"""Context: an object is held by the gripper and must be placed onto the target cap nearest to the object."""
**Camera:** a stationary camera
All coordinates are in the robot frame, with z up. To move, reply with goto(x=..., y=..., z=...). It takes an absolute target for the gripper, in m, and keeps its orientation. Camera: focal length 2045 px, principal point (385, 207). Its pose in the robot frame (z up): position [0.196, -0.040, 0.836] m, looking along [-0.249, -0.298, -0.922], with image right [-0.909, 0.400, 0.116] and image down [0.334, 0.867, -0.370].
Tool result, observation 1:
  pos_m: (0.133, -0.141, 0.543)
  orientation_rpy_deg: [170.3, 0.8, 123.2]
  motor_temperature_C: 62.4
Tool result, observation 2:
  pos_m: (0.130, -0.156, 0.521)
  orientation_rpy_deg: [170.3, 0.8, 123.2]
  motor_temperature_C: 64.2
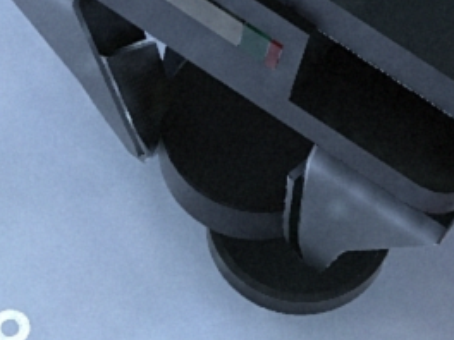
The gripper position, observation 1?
(0.133, -0.141, 0.543)

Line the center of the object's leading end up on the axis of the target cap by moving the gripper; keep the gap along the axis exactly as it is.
goto(x=0.125, y=-0.145, z=0.521)
